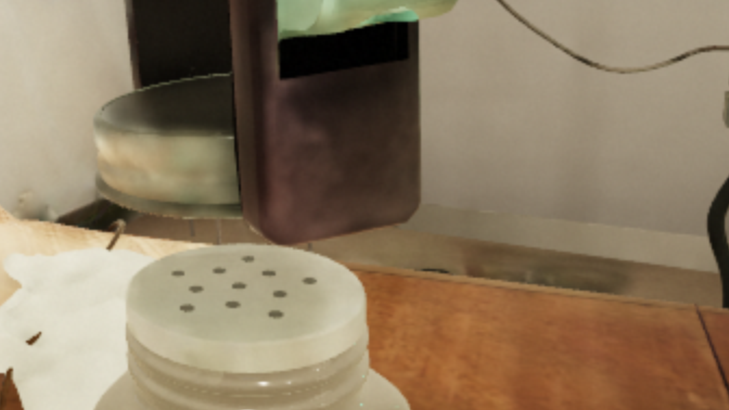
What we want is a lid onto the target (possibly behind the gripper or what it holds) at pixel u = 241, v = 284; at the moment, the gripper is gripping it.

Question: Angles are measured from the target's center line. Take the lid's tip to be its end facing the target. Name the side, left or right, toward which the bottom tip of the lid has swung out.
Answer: right
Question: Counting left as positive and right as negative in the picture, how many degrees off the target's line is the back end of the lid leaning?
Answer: 2°
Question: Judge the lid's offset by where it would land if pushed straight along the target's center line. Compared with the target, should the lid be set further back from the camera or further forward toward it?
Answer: Further back
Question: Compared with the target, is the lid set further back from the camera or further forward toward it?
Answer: Further forward
